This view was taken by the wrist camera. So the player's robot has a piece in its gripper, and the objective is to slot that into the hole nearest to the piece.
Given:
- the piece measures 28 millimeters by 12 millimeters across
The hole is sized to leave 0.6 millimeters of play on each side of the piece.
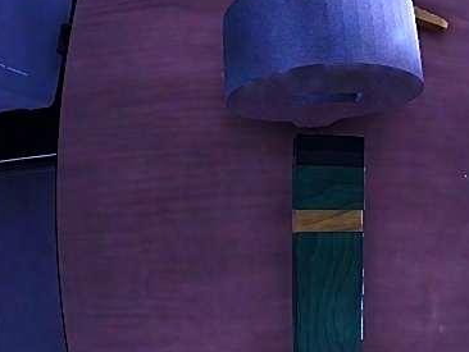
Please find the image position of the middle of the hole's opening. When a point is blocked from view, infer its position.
(325, 98)
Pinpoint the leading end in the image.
(328, 137)
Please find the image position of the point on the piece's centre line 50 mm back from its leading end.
(327, 256)
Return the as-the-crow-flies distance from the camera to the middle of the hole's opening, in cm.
17.9 cm
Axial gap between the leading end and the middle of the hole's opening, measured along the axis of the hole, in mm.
17 mm
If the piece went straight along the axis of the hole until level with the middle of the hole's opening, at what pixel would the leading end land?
(324, 99)
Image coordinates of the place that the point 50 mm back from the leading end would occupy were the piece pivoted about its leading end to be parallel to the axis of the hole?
(338, 256)
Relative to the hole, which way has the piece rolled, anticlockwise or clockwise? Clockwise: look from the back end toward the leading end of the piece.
Clockwise
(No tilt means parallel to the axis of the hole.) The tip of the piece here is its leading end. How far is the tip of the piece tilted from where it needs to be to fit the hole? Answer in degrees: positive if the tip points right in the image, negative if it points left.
+6°
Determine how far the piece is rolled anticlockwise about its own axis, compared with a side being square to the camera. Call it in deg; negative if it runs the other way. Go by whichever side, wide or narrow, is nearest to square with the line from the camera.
-12
